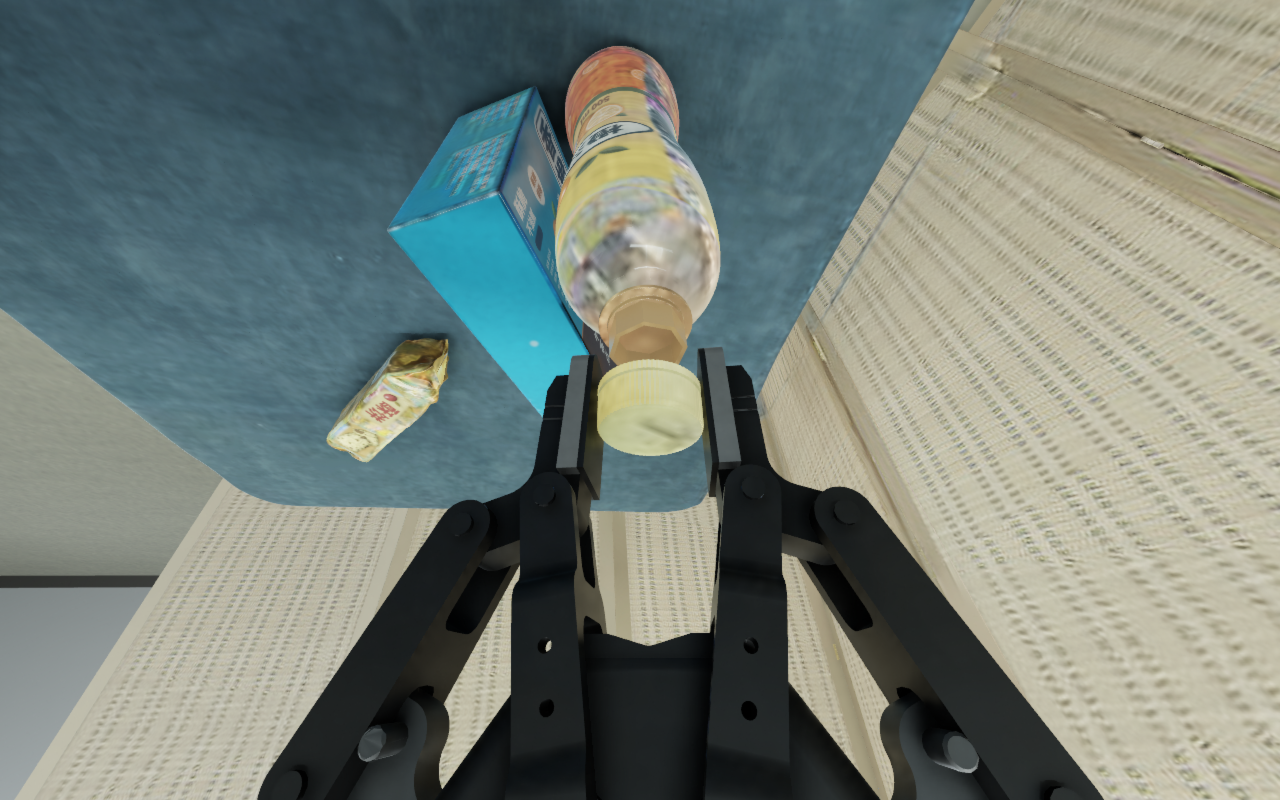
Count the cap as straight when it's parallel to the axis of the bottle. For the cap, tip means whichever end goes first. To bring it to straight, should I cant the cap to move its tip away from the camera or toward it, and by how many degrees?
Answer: Tip away from the camera, 4°
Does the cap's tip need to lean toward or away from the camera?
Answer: It needs to lean away from the camera.
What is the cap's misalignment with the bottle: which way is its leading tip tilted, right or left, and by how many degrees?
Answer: Right, 4 degrees
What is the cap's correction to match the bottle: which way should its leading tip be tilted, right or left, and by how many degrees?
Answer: Left, 4 degrees
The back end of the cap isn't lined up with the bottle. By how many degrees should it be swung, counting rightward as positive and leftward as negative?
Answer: +4°
